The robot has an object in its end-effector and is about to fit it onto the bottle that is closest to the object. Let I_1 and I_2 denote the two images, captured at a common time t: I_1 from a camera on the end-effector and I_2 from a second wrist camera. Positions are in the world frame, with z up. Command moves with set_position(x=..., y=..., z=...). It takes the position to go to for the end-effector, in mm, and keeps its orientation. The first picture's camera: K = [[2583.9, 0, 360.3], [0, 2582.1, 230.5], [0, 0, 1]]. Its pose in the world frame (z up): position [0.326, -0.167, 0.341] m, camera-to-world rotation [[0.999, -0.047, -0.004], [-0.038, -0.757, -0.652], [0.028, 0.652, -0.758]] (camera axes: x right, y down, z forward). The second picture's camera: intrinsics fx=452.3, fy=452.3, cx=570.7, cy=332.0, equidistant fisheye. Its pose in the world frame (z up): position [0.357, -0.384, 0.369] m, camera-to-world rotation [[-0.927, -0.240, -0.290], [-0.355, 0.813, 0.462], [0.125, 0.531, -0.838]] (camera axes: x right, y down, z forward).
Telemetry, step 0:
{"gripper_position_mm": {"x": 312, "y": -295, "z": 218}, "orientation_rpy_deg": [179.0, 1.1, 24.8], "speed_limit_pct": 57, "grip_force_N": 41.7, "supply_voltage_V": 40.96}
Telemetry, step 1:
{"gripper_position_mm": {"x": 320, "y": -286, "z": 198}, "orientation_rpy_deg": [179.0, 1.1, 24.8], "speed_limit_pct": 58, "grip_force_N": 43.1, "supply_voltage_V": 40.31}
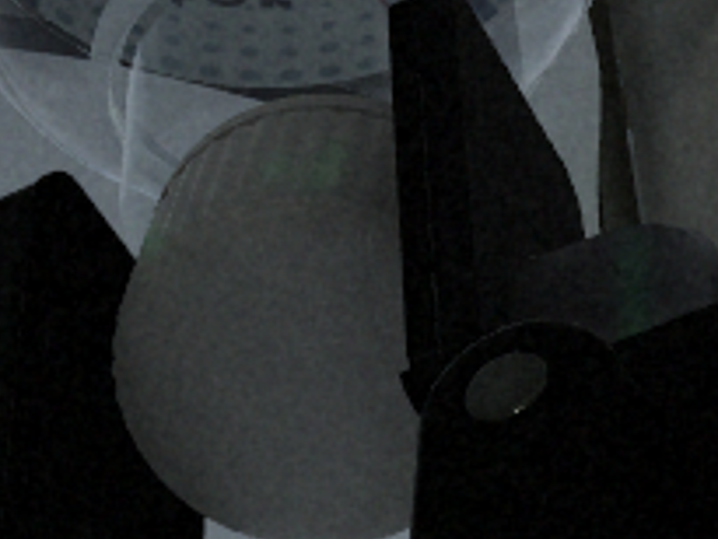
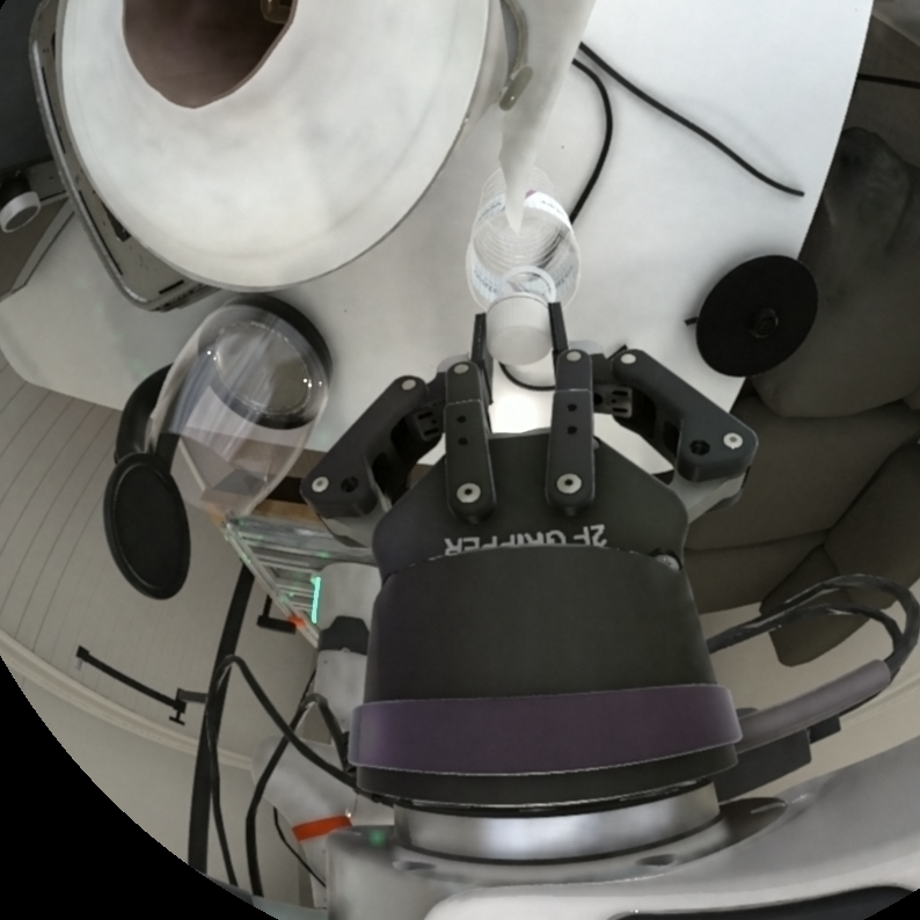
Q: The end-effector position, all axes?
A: {"x": 320, "y": -286, "z": 198}

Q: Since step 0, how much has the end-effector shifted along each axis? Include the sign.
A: {"x": 8, "y": 9, "z": -20}
